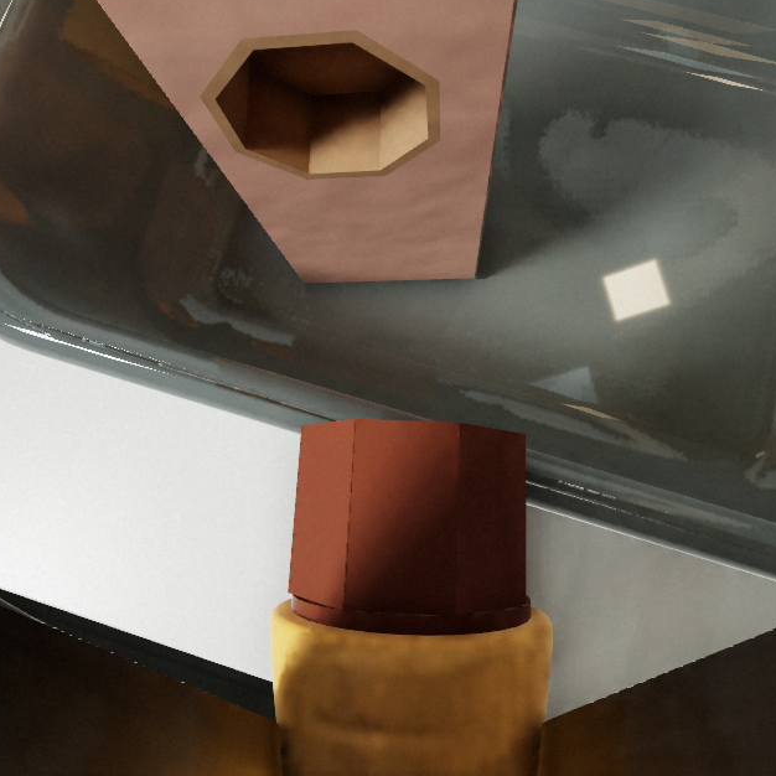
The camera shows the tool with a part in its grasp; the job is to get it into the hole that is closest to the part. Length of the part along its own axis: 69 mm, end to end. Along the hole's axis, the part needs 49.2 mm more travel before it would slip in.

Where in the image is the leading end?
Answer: (413, 432)
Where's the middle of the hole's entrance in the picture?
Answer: (327, 119)
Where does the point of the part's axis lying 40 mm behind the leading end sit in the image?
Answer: (409, 746)
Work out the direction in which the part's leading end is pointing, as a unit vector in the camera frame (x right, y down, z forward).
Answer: [0.02, -0.98, 0.21]
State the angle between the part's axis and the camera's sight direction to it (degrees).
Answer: 83.3 deg
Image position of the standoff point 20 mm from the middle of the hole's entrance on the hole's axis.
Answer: (324, 239)
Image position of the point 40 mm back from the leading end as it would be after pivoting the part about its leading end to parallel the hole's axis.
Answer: (414, 741)
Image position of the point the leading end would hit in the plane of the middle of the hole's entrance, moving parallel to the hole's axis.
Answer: (413, 117)
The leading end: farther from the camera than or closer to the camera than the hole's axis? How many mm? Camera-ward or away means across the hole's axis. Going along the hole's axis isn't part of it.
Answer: closer, 1.1 mm
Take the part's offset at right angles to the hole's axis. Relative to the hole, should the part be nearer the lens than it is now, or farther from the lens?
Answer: Farther
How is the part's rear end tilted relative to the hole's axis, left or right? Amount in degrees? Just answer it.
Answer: left, 1.1 deg
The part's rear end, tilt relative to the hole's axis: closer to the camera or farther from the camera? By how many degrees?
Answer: closer, 2.1 deg
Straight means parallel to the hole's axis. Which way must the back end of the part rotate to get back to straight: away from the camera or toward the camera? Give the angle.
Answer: Away from the camera, 2.1°
